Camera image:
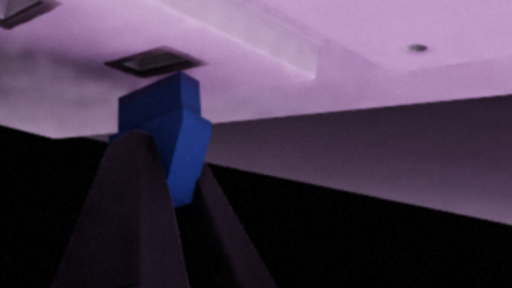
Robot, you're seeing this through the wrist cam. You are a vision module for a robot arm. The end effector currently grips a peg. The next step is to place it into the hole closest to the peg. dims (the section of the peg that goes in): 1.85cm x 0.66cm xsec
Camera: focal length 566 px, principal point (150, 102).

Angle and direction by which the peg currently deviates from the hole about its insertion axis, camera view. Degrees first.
8° clockwise
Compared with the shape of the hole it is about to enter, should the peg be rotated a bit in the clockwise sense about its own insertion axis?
No
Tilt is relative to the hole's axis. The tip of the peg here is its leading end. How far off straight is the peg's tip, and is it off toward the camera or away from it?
13°, away from the camera
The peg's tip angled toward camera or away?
away
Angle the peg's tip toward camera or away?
toward
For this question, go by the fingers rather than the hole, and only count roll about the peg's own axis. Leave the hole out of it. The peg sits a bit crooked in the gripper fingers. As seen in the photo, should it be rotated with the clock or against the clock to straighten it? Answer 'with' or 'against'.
against
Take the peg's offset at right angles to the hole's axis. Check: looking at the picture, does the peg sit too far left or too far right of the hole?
Too far right
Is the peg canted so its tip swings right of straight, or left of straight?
Left
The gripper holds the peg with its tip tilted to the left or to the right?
The tip is tilted to the left.
